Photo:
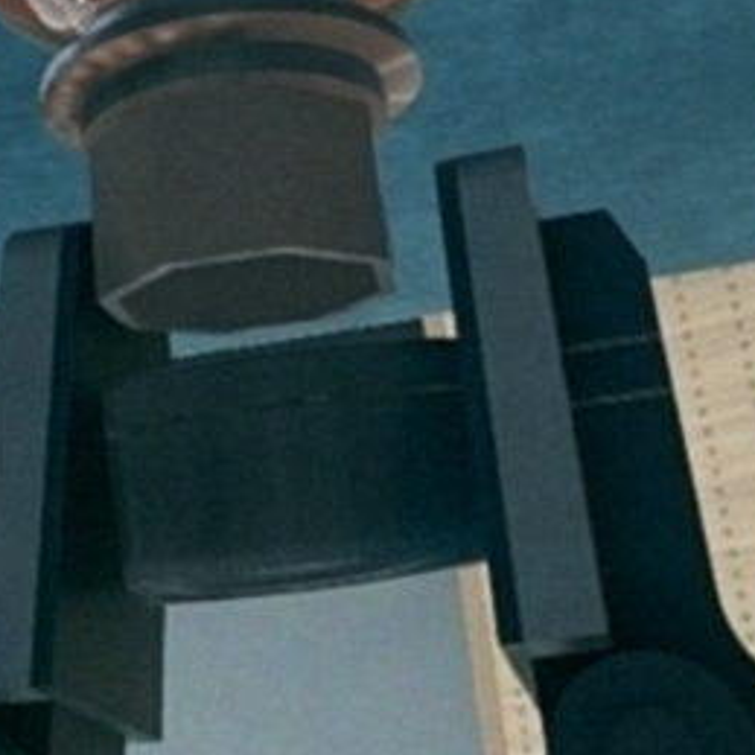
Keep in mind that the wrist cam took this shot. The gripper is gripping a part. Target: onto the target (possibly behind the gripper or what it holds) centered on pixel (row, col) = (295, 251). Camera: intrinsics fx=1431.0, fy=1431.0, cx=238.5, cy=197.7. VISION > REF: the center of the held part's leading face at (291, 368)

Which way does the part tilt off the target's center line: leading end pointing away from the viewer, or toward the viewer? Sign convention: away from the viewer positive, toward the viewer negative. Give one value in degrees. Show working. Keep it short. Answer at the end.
Leading end at (291, 368)
10 mm back along its center line: (308, 497)
If it were straight, that would be at (305, 496)
The difference has a component of 2.4 px away from the viewer
At about 1.82 px/mm, that's 2.4 / 1.82 = 1.3 mm
Its back end leans asin(1.3 / 10) = 7° that way, so its leading end points toward the viewer
So: -7

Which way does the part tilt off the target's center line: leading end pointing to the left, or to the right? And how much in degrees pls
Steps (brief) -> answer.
Leading end at (291, 368)
10 mm back along its center line: (308, 497)
If it were straight, that would be at (305, 496)
The difference has a component of 3.0 px to the right
At about 13.03 px/mm, that's 3.0 / 13.03 = 0.2 mm
Its back end leans asin(0.2 / 10) = 1° that way, so its leading end points to the left
So: 1° left
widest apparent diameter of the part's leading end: 384 px
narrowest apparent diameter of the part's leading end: 37 px
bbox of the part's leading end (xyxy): [101, 335, 481, 396]
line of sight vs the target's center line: 74°
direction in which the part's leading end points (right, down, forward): [-0.12, -0.97, 0.21]
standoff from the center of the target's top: 6.2 mm
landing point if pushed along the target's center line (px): (283, 293)
